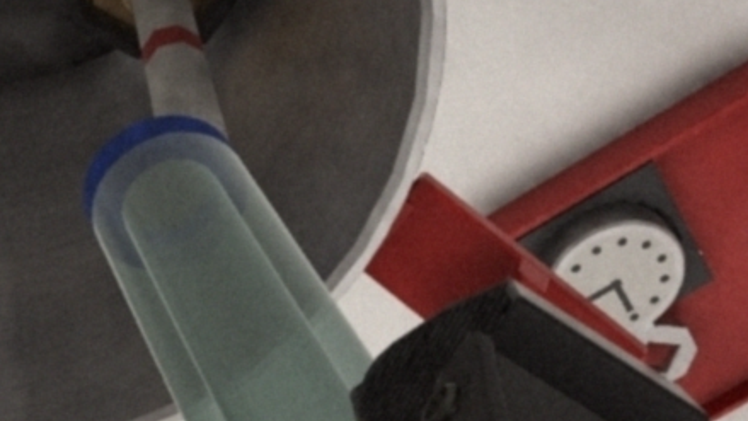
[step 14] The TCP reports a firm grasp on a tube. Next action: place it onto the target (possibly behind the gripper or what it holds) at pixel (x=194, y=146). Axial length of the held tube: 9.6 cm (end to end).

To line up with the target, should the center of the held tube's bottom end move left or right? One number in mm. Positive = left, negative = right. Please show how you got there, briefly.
Leading end at (161, 185), target at (194, 146)
Gap along the axis ≈ 9.0 mm
Pushed straight on, it lands at (156, 158)
Its miss has a component of 40.4 px left
Scale that way ≈ 5.57 px/mm
Offset = 40.4 / 5.57 = 7.3 mm
So: -7.3

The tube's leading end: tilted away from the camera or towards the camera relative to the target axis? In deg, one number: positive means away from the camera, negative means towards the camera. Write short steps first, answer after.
If it were straight, the tube would be seen about 32° from end-on
It's seen about 36° from end-on
Its back end leans 36 - 32 = 4° away from the camera, so its leading end points towards the camera
So: -4
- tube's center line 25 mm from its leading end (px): (206, 265)
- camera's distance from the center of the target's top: 24.3 cm
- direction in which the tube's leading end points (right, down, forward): [-0.37, -0.53, 0.76]
